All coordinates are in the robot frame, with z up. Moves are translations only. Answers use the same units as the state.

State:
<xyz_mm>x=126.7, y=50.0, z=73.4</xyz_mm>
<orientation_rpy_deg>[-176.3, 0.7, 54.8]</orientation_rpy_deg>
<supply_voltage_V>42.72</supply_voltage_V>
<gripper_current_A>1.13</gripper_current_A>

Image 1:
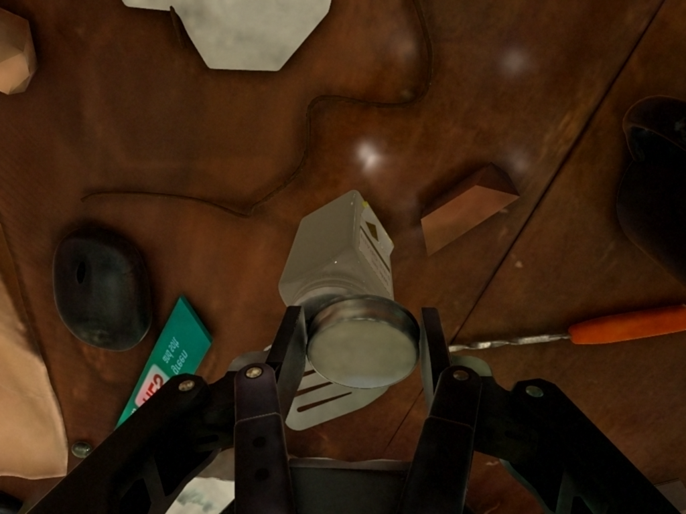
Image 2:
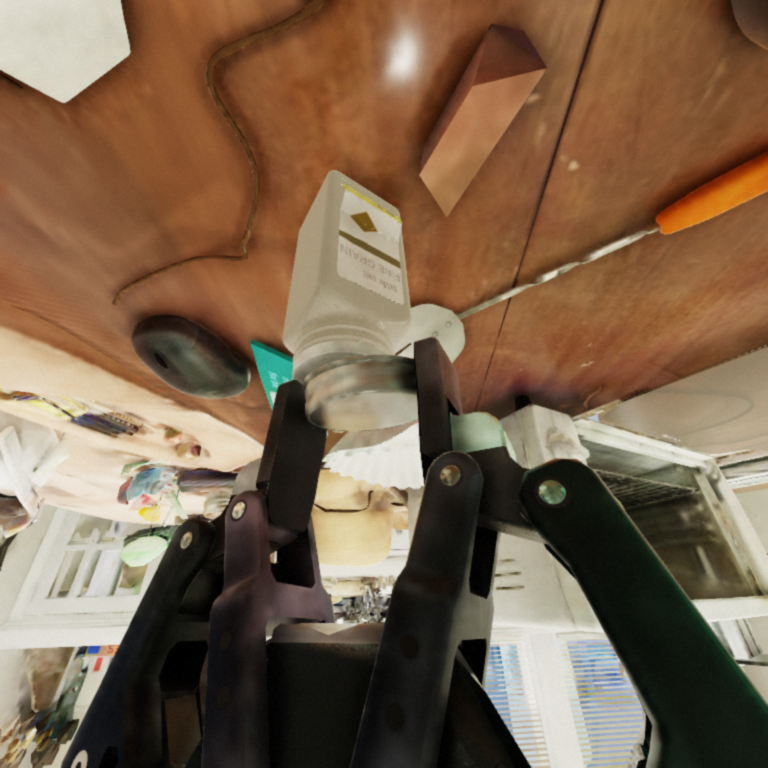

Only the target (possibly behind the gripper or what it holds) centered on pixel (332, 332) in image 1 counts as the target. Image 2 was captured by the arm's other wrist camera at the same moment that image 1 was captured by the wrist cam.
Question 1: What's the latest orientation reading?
[-176.3, 0.7, 54.8]
